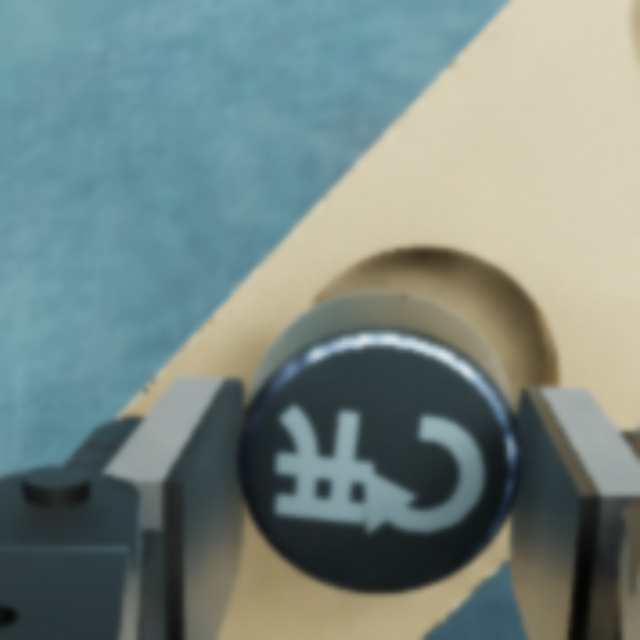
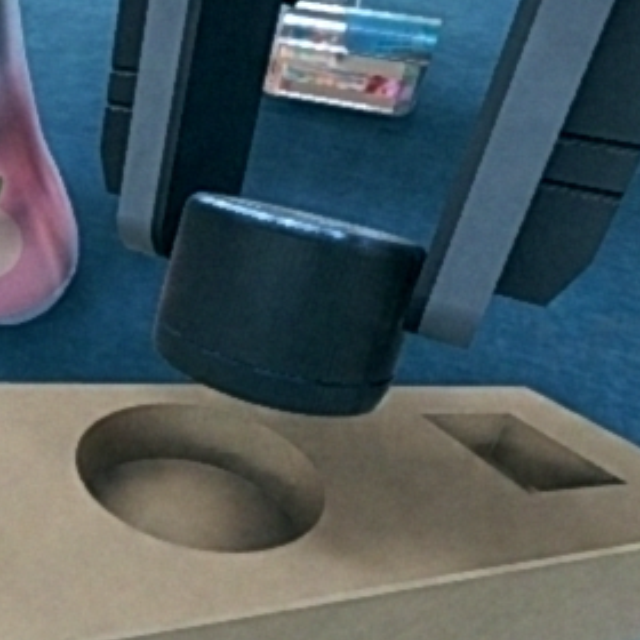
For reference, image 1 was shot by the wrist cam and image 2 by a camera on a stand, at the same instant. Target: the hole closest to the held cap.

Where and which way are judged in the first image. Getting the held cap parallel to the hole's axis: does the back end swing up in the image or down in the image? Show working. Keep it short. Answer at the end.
Leading end at (380, 417)
10 mm back along its center line: (380, 443)
If it were straight, that would be at (381, 439)
The difference has a component of 4.5 px down in the image
At about 8.9 px/mm, that's 4.5 / 8.9 = 0.5 mm
Its back end leans asin(0.5 / 10) = 3° that way, so its leading end points up in the image
Answer: up

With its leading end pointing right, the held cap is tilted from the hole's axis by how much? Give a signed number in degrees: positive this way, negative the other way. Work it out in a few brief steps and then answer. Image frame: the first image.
Leading end at (380, 417)
10 mm back along its center line: (380, 443)
If it were straight, that would be at (381, 439)
The difference has a component of 0.9 px left
At about 9.26 px/mm, that's 0.9 / 9.26 = 0.1 mm
Its back end leans asin(0.1 / 10) = 1° that way, so its leading end points right
Answer: 1

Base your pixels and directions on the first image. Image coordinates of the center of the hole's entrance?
(422, 383)

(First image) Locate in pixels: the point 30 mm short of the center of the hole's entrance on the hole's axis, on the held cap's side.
(434, 441)

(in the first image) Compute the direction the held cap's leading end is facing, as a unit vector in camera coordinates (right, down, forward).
[0.04, -0.11, 0.99]

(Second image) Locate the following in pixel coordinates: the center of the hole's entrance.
(201, 463)

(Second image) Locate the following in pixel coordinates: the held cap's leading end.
(266, 362)

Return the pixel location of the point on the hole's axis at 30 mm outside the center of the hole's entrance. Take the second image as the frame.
(245, 263)

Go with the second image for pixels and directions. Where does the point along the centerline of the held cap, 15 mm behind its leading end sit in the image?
(297, 250)

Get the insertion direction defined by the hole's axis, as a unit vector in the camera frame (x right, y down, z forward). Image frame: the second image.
[-0.18, 0.92, 0.36]

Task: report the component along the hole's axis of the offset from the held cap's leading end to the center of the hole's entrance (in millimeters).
18.0 mm

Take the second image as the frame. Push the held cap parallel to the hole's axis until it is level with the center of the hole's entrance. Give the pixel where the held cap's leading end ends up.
(237, 477)

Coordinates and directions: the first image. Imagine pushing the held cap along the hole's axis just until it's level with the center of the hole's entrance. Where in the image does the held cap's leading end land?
(379, 385)

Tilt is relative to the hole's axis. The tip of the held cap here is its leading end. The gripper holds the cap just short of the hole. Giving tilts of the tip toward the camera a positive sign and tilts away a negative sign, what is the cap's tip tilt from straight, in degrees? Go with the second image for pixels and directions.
+3°

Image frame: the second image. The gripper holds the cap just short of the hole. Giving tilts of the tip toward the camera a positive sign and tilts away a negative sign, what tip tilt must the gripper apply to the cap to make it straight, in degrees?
-3°
